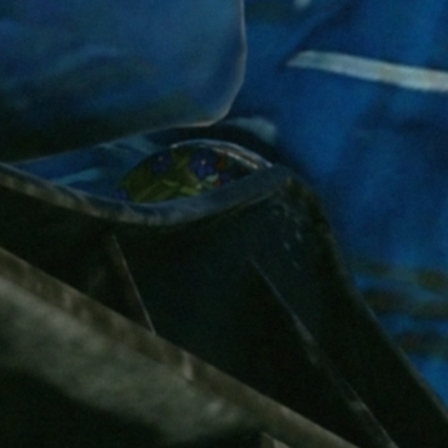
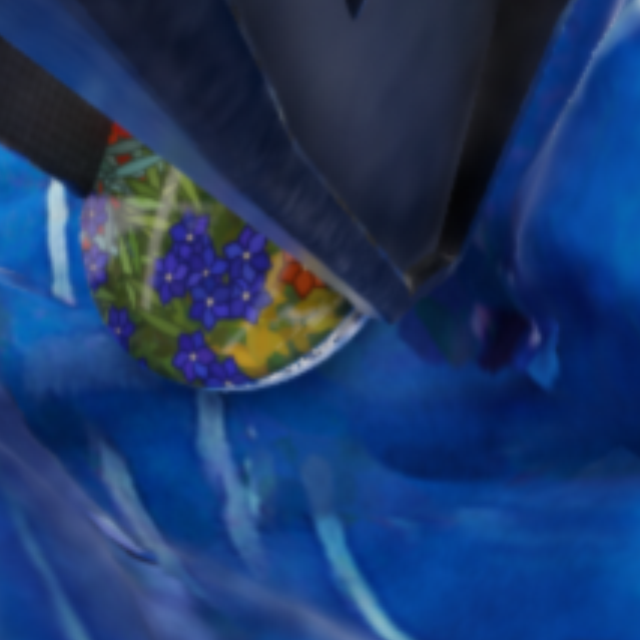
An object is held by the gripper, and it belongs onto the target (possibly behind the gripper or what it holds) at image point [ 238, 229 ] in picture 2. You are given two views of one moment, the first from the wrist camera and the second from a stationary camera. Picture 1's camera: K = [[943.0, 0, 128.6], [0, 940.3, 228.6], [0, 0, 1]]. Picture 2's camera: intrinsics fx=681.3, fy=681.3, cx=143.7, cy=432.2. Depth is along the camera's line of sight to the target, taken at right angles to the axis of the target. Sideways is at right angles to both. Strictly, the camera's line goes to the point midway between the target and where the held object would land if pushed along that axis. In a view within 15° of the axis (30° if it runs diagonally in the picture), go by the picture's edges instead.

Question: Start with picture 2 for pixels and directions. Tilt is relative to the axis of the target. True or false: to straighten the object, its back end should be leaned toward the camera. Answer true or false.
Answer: false
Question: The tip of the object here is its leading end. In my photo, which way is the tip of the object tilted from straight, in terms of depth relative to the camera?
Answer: Away from the camera
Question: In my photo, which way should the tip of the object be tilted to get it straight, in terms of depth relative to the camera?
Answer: Toward the camera
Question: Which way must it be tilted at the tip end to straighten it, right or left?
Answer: left
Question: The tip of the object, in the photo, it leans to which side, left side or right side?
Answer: right
